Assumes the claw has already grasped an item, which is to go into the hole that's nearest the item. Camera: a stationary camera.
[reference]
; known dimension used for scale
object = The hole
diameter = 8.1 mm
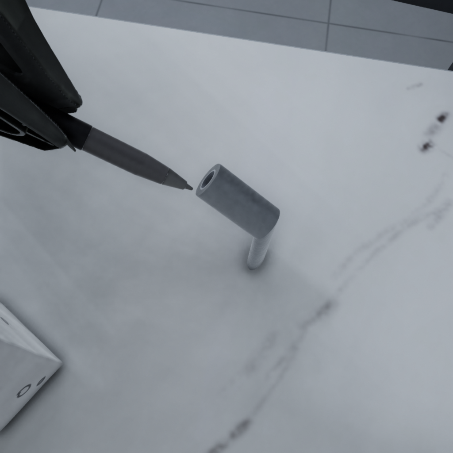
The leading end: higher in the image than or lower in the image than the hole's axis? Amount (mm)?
lower, 7 mm
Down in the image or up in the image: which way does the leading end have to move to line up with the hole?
up
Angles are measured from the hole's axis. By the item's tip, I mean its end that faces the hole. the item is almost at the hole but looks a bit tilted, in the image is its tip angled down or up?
its tip is angled up.
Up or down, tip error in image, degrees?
Up 10°
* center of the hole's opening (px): (207, 179)
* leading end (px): (192, 189)
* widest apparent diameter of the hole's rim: 21 px
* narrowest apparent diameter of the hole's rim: 5 px
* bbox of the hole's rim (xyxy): [201, 171, 214, 188]
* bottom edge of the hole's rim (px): (201, 187)
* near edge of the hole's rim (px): (210, 181)
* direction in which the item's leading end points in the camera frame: [0.86, 0.40, 0.31]
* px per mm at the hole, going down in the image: 2.6
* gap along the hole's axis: 3 mm
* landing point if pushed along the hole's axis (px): (198, 193)
